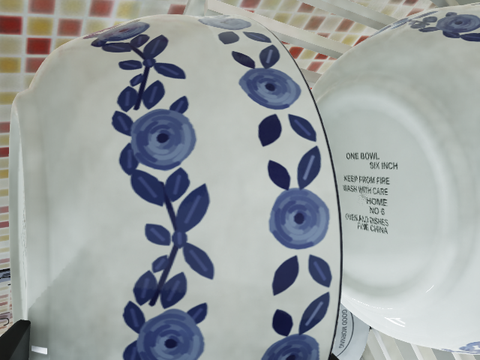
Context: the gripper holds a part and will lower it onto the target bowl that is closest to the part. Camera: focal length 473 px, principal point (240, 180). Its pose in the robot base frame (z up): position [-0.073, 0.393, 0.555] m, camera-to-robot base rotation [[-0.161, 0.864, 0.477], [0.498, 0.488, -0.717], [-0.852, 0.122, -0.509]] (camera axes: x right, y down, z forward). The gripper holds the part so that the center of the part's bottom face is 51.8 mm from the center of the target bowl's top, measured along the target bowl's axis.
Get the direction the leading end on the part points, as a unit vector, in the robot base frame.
[0.07, 0.09, -0.99]
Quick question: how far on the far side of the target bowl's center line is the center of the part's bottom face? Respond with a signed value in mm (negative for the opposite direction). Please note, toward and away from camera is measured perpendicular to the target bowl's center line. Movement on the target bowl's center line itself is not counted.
26.3
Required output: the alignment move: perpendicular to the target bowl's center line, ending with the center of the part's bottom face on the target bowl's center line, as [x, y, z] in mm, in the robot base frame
[-16.2, 20.7, 0.0]
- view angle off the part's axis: 65°
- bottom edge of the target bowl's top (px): (381, 312)
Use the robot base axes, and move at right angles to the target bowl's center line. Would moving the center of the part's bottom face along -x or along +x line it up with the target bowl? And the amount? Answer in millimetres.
16.2 mm -x
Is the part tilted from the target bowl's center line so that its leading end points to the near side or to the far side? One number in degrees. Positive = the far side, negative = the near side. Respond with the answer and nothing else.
-1
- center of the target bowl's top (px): (357, 197)
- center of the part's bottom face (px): (212, 224)
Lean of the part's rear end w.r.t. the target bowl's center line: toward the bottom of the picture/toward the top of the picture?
up
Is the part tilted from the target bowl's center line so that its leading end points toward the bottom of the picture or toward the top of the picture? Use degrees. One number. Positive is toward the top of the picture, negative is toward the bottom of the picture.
-6
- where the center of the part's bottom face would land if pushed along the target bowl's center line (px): (315, 204)
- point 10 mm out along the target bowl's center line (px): (338, 201)
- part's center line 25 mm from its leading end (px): (149, 228)
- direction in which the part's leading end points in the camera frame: [0.88, -0.02, 0.48]
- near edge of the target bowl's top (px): (459, 178)
